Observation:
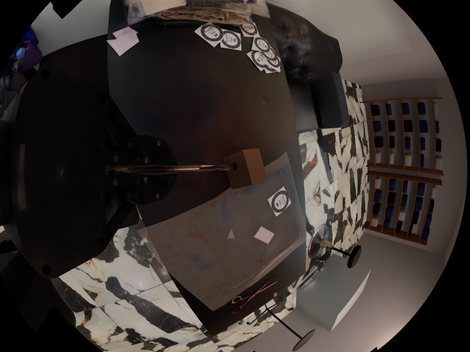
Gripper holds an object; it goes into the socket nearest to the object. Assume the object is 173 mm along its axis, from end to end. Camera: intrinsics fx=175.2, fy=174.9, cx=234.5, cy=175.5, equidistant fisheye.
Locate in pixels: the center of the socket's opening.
(234, 166)
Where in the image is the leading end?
(229, 167)
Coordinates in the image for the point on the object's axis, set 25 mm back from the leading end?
(215, 167)
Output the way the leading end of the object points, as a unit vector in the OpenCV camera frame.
[0.76, -0.05, 0.65]
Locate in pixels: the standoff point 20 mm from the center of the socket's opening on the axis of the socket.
(225, 168)
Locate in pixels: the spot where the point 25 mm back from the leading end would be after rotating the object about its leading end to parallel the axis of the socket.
(217, 170)
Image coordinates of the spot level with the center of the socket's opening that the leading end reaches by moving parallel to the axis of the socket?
(233, 166)
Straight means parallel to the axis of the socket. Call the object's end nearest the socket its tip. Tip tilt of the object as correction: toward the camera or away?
As correction, the tip should be tilted 7° away from the camera.
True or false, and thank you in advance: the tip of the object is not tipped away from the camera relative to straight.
True
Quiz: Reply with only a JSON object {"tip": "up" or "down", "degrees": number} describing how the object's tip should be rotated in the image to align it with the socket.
{"tip": "up", "degrees": 9}
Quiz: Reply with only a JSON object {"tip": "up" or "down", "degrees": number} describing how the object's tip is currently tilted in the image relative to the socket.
{"tip": "down", "degrees": 9}
